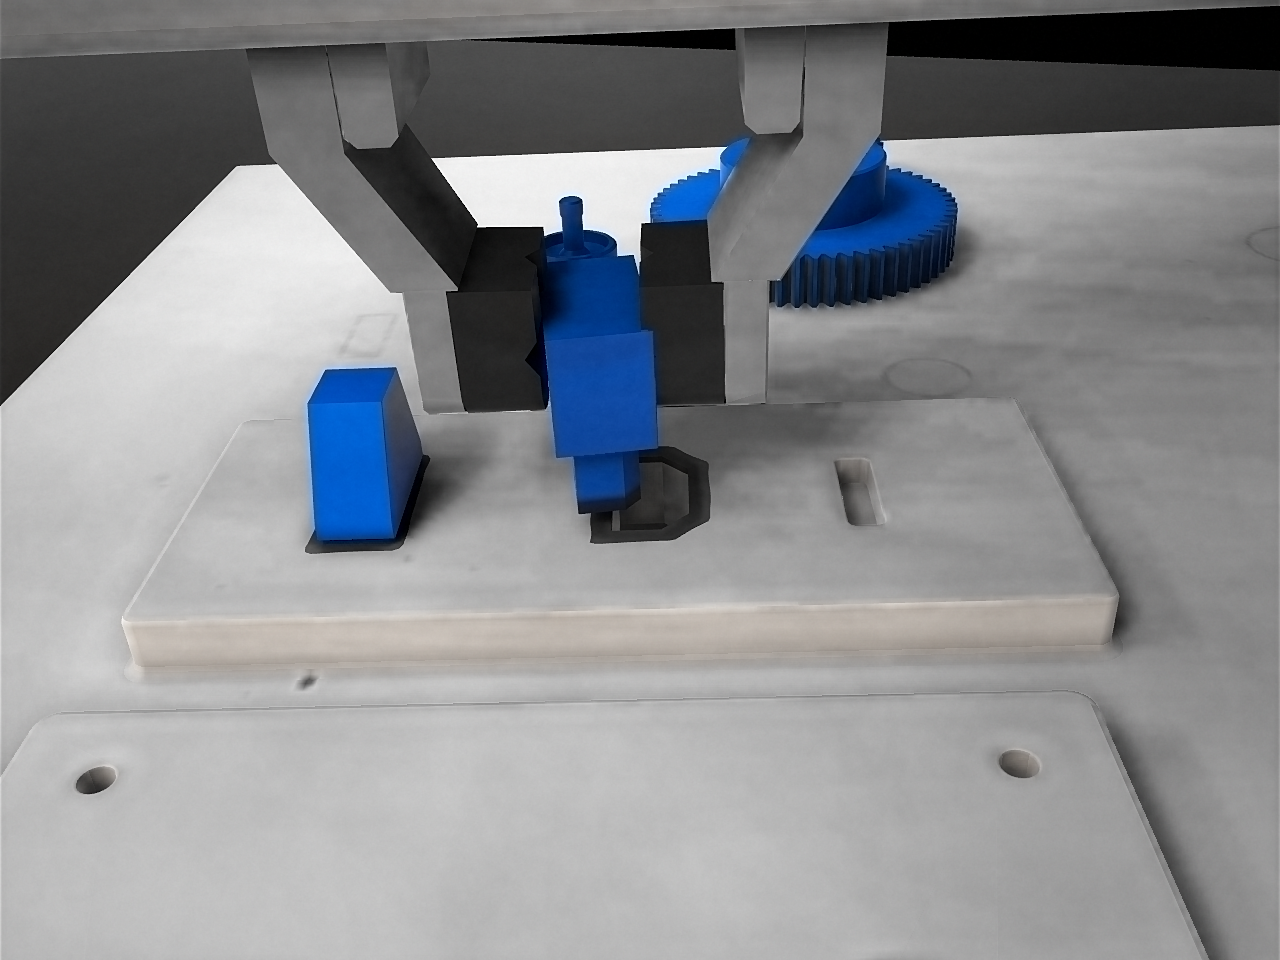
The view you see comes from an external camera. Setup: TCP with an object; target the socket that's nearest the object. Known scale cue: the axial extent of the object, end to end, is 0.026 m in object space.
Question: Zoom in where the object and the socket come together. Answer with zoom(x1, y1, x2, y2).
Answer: zoom(420, 210, 830, 620)
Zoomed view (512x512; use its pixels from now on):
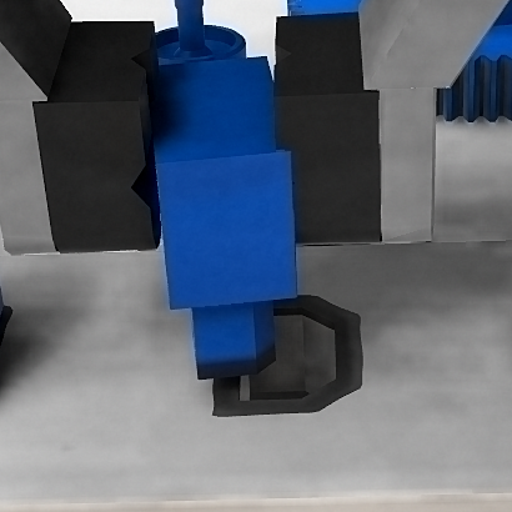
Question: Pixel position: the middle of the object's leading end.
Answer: (230, 330)
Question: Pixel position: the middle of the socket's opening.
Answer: (288, 352)
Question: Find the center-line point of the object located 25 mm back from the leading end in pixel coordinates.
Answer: (215, 115)
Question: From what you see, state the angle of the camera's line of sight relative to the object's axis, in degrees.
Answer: 55.8°
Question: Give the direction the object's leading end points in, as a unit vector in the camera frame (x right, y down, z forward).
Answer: [0.04, 0.82, 0.57]
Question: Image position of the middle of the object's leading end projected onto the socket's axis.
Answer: (287, 327)
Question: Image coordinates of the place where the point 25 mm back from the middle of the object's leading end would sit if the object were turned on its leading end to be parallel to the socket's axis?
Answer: (215, 108)
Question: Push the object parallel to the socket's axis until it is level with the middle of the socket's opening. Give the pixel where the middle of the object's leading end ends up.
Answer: (232, 355)
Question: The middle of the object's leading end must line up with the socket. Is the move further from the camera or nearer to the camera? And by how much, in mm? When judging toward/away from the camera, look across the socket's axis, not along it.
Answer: 0.0 mm
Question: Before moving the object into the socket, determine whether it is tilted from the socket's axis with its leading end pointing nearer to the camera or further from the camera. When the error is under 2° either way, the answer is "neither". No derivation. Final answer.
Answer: further
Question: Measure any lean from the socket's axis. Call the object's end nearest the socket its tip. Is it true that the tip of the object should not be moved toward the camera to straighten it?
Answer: No
